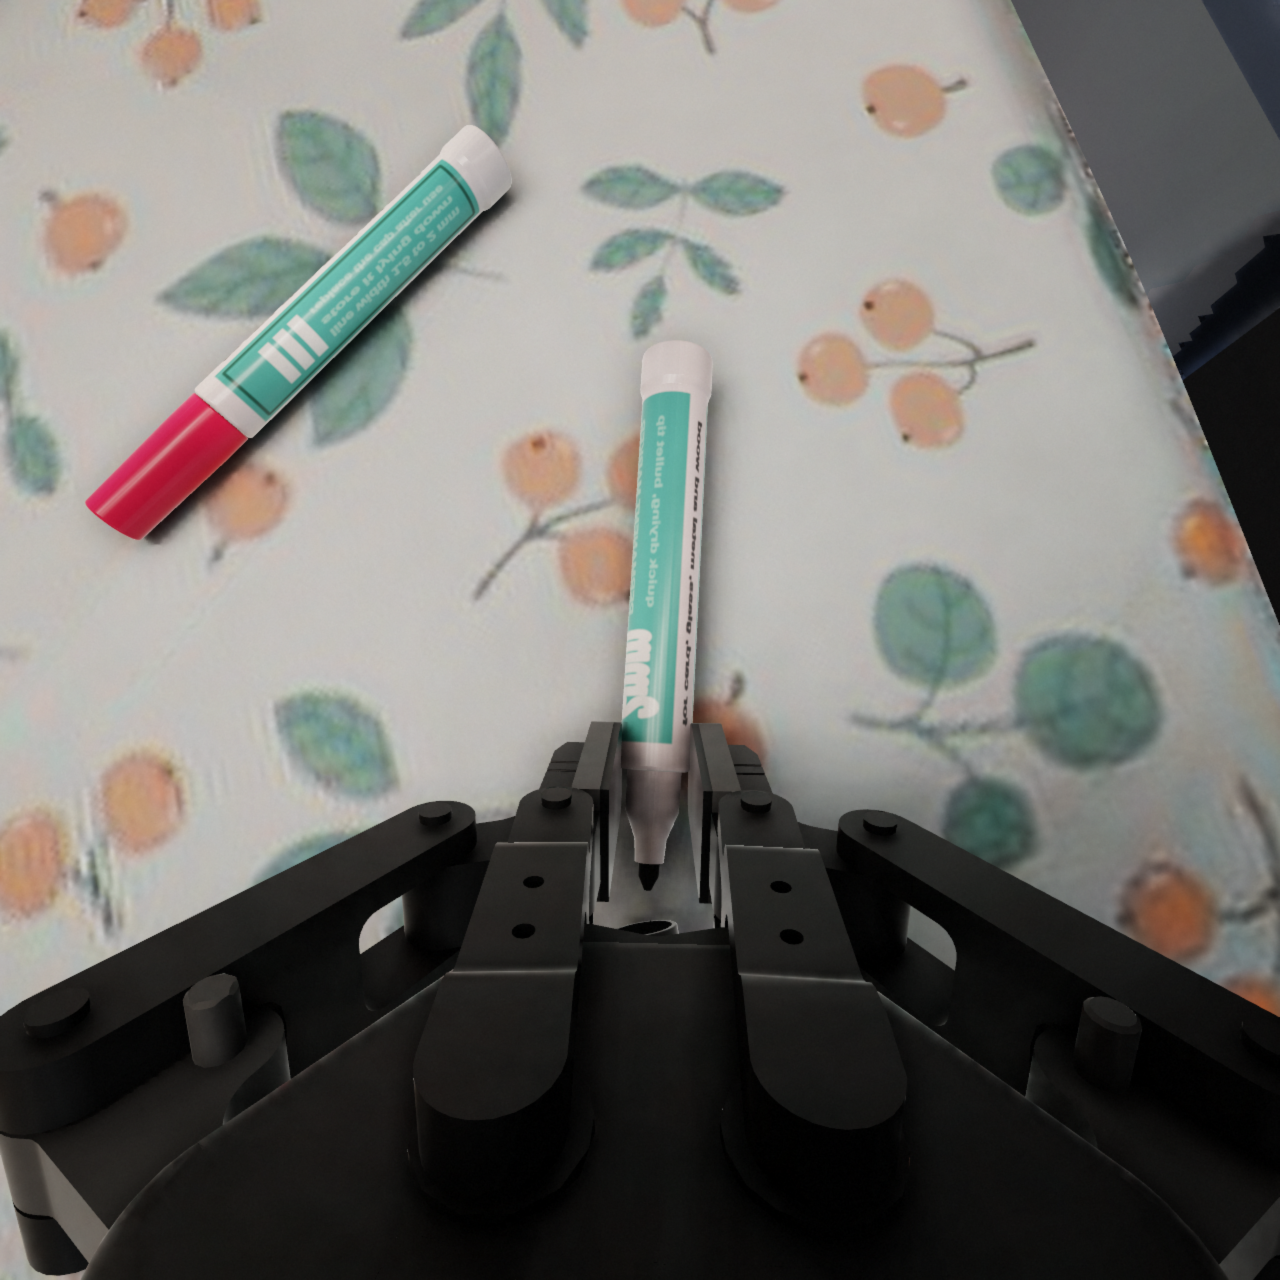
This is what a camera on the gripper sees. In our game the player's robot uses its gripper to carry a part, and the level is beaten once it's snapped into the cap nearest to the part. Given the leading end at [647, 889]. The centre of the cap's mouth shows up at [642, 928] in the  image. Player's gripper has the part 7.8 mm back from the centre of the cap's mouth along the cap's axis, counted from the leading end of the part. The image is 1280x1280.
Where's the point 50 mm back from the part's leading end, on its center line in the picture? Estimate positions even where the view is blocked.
[660, 665]

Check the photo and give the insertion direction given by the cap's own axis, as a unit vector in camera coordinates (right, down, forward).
[0.15, 0.97, -0.20]

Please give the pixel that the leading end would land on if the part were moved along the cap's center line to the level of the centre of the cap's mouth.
[652, 926]

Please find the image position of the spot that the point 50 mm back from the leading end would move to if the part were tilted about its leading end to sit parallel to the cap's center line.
[615, 668]

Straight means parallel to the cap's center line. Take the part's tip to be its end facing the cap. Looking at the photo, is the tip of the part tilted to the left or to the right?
To the left.

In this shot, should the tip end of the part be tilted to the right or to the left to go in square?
It should be tilted to the right.

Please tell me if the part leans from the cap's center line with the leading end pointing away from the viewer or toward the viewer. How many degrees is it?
away, 3°
